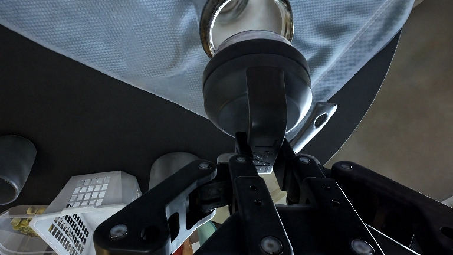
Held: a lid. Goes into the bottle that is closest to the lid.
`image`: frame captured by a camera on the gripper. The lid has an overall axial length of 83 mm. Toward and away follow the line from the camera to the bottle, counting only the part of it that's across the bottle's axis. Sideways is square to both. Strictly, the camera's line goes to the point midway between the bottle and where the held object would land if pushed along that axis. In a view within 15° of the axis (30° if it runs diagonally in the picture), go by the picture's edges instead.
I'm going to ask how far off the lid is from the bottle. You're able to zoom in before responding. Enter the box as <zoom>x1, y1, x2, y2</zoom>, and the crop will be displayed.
<zoom>140, 0, 380, 240</zoom>
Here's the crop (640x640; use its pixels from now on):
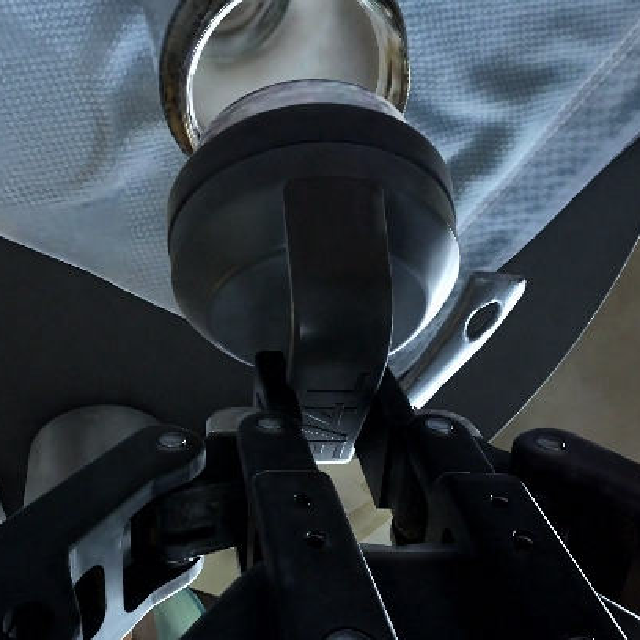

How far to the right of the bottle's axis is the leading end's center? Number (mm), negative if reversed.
-11.0

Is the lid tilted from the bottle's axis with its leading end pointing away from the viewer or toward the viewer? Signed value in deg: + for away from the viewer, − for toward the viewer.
-9

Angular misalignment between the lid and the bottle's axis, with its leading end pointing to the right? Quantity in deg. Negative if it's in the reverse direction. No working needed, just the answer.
16

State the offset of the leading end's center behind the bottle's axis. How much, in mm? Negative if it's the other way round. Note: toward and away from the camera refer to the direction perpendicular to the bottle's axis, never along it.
10.1

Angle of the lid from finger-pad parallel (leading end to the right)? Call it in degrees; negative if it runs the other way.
1

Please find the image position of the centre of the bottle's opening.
[297, 99]

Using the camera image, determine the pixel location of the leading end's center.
[302, 179]

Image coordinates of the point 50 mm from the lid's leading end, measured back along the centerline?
[315, 311]

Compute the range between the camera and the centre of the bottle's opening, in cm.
22.8 cm

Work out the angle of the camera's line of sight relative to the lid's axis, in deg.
42°

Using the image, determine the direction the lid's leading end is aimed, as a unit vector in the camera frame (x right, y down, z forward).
[0.00, -0.82, 0.58]

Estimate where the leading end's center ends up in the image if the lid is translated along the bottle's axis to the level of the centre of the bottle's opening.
[284, 144]
